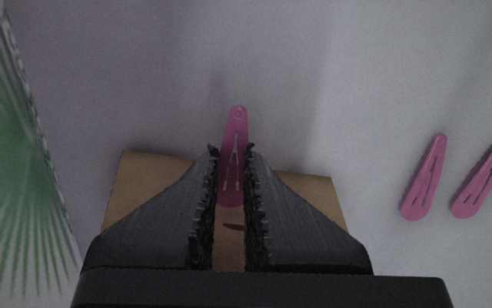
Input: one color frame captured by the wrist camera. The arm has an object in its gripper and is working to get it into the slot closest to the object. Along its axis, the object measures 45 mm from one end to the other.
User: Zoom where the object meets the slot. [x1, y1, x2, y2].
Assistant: [140, 50, 360, 270]
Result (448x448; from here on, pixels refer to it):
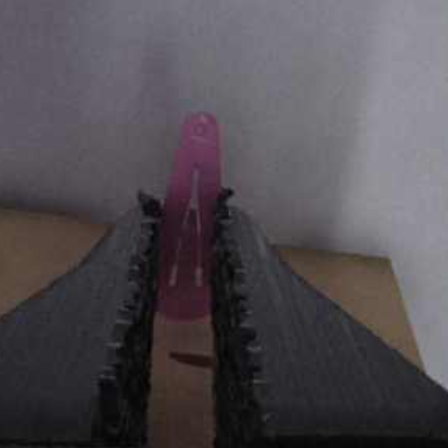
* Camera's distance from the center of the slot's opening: 19.4 cm
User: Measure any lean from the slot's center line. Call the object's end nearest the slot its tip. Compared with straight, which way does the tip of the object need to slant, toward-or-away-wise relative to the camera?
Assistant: Toward the camera
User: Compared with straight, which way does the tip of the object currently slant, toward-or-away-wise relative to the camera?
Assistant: Away from the camera
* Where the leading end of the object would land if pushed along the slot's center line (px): [176, 346]
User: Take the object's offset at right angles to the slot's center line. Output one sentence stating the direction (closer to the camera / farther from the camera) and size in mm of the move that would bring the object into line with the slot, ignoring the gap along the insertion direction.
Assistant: Move it 2.4 mm closer to the camera.
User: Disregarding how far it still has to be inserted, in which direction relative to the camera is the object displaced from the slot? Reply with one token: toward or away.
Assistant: away
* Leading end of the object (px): [181, 320]
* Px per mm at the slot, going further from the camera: 3.6
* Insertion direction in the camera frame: [-0.18, 0.83, 0.52]
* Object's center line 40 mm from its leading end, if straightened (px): [224, 121]
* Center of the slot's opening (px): [206, 361]
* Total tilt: 12 degrees
